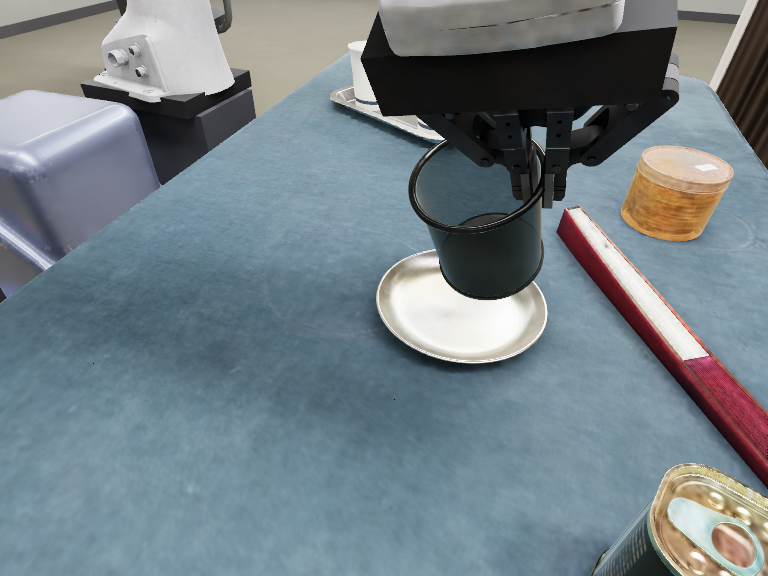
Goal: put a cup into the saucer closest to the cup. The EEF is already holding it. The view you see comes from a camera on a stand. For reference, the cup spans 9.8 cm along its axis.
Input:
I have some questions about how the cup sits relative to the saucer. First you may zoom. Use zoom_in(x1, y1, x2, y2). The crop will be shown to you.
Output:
zoom_in(290, 50, 700, 460)
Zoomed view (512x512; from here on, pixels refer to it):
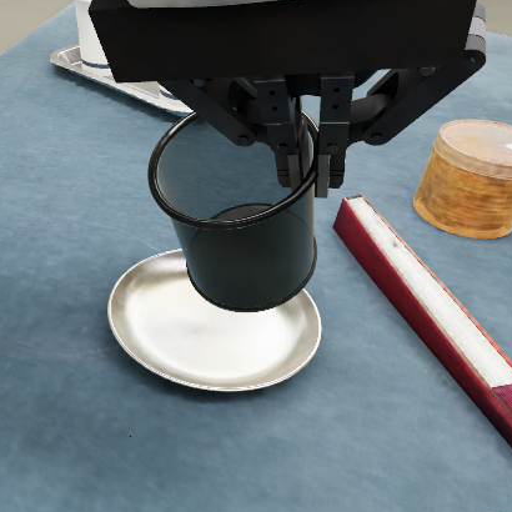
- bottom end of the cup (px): (250, 257)

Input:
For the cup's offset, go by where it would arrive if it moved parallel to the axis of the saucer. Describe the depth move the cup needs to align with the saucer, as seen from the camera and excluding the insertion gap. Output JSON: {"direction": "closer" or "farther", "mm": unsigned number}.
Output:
{"direction": "closer", "mm": 25.7}

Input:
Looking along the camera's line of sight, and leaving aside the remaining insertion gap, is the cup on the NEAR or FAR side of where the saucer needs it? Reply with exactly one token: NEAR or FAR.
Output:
FAR
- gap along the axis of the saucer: 28.6 mm

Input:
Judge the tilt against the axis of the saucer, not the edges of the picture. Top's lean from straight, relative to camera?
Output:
22.3° toward the camera.

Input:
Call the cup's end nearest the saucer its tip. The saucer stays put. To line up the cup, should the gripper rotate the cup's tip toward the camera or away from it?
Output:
Rotate the tip 22.3° toward the camera.
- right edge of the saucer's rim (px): (317, 328)
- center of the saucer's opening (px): (212, 309)
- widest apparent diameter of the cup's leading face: 131 px
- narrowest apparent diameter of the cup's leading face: 105 px

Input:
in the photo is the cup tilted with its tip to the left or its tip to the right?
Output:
right

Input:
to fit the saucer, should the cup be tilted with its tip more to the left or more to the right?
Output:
left

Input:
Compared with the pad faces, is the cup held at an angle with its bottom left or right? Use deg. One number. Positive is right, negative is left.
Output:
1.1
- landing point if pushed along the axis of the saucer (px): (243, 290)

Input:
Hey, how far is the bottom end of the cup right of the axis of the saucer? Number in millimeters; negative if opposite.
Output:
17.6

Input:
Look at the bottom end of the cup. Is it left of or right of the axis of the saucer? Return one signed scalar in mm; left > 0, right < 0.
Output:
-17.6
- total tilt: 25.8 deg
